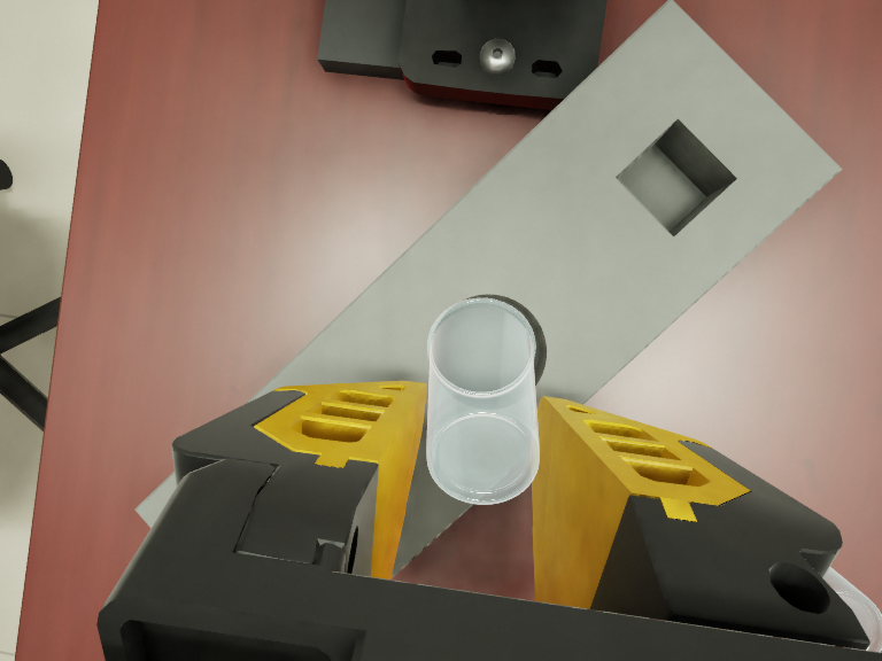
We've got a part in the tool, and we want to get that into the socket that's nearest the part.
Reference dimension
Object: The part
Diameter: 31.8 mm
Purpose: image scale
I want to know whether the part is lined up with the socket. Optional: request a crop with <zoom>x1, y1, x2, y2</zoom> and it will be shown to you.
<zoom>320, 250, 650, 580</zoom>
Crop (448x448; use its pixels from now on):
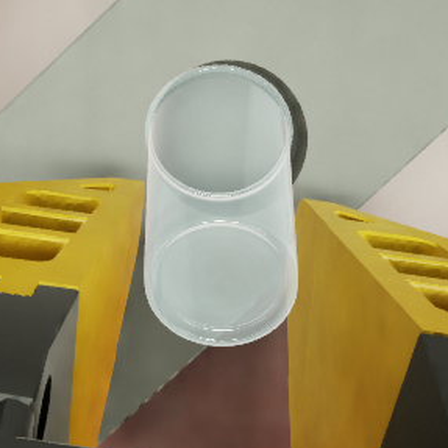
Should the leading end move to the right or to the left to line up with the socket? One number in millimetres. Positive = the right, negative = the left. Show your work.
Leading end at [218, 133], socket at [228, 138]
Gap along the axis ≈ 6.9 mm
Pushed straight in, it lands at [218, 132]
Its miss has a component of 9.6 px to the left
Scale that way ≈ 4.44 px/mm
Offset = 9.6 / 4.44 = 2.2 mm
So: 2.2
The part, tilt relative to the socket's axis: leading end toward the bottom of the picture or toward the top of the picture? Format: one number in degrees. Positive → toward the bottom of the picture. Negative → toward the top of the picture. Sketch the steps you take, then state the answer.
Leading end at [218, 133]
50 mm back along its center line: [220, 266]
If it were straight, that would be at [215, 144]
The difference has a component of 125.4 px toward the bottom of the picture
At about 6.42 px/mm, that's 125.4 / 6.42 = 19.5 mm
Its rear end leans asin(19.5 / 50) = 23° that way, so its leading end points toward the top of the picture
So: -23
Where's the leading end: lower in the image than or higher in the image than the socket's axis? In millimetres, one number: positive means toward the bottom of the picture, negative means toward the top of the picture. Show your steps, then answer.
Leading end at [218, 133], socket at [228, 138]
Gap along the axis ≈ 6.9 mm
Pushed straight in, it lands at [218, 132]
Its miss has a component of 6.5 px toward the top of the picture
Scale that way ≈ 4.42 px/mm
Offset = 6.5 / 4.42 = 1.5 mm
So: -1.5
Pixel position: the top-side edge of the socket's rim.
[228, 59]
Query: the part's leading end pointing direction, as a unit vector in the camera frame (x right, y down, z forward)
[0.06, -0.39, 0.92]
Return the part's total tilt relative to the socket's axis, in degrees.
23°
